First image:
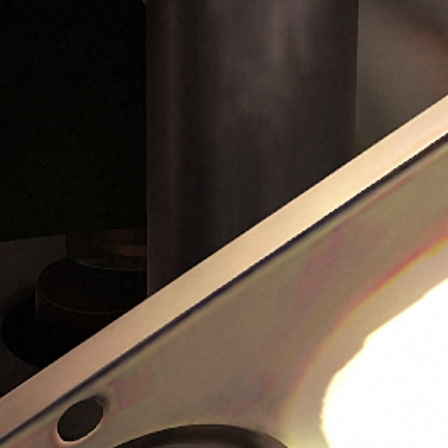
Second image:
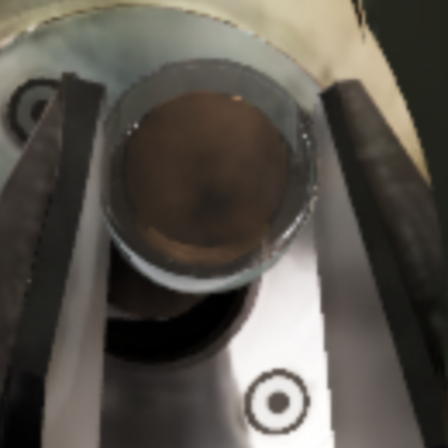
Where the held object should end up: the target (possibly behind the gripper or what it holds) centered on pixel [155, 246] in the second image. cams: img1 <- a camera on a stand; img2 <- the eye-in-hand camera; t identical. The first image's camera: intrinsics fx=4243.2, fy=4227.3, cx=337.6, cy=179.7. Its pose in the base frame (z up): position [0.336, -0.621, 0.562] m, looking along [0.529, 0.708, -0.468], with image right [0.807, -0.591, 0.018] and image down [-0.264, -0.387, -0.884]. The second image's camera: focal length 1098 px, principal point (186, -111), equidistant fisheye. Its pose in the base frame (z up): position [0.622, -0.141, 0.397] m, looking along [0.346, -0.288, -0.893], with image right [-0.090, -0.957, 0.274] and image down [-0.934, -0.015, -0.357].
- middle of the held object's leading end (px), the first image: (152, 250)
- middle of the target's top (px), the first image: (99, 280)
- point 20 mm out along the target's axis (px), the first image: (98, 157)
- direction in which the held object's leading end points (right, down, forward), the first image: [0.05, 0.98, 0.21]
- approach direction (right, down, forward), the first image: [-0.02, 0.88, 0.47]
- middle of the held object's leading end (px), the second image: (202, 193)
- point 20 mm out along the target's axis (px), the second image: (202, 236)
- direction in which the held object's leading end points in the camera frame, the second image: [-0.01, 0.45, 0.89]
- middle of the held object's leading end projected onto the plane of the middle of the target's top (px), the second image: (190, 197)
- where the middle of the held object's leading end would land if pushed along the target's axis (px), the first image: (152, 283)
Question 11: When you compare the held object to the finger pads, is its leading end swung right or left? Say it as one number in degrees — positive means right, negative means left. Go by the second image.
-0.1
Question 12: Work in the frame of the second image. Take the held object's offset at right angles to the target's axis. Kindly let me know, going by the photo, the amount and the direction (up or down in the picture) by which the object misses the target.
Up, 4.7 mm
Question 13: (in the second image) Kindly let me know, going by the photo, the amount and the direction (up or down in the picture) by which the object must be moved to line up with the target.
Down, 4.7 mm
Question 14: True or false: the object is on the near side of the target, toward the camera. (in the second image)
False
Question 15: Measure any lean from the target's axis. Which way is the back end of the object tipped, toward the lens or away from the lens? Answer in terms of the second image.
Toward the lens
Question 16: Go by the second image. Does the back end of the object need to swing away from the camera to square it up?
Yes
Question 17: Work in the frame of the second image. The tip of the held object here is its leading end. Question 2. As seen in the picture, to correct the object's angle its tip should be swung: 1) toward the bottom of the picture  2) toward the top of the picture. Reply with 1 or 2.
2
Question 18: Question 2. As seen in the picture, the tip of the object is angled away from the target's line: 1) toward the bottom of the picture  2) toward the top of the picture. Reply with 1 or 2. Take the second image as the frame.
1
